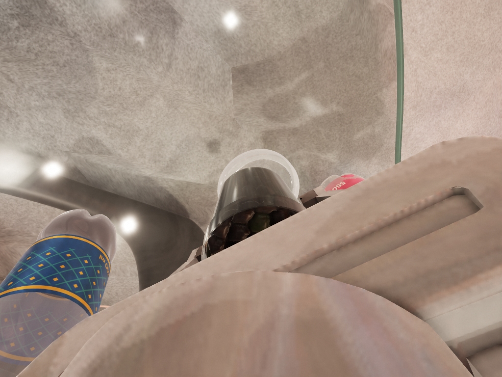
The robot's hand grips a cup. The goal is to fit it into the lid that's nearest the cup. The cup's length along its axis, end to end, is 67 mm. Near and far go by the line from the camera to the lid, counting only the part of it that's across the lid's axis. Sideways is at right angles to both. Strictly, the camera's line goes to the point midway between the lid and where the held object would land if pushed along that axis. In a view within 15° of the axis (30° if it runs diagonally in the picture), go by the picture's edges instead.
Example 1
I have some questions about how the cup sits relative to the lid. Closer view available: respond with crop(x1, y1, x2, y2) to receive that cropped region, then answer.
crop(130, 90, 310, 270)
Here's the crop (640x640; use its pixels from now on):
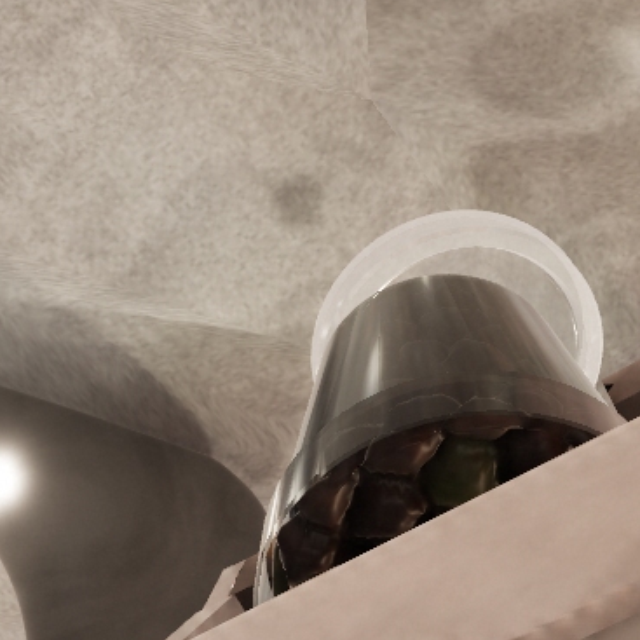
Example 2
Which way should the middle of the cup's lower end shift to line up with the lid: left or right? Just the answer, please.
Right
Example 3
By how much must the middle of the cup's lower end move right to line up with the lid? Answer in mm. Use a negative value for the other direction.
6.8
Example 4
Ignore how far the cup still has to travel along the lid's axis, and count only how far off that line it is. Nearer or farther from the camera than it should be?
nearer
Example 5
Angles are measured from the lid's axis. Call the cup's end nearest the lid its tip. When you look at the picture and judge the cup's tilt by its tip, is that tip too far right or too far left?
The tip is too far right.
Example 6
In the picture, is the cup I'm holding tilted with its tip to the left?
No
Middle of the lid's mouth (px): (467, 368)
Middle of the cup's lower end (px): (441, 385)
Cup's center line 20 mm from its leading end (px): (450, 436)
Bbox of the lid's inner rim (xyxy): [341, 246, 585, 477]
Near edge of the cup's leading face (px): (381, 286)
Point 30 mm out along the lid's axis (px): (506, 429)
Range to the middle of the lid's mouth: 23.3 cm
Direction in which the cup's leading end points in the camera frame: [-0.07, -0.45, 0.89]
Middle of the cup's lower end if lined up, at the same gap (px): (498, 416)
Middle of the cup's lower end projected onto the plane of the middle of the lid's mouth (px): (414, 338)
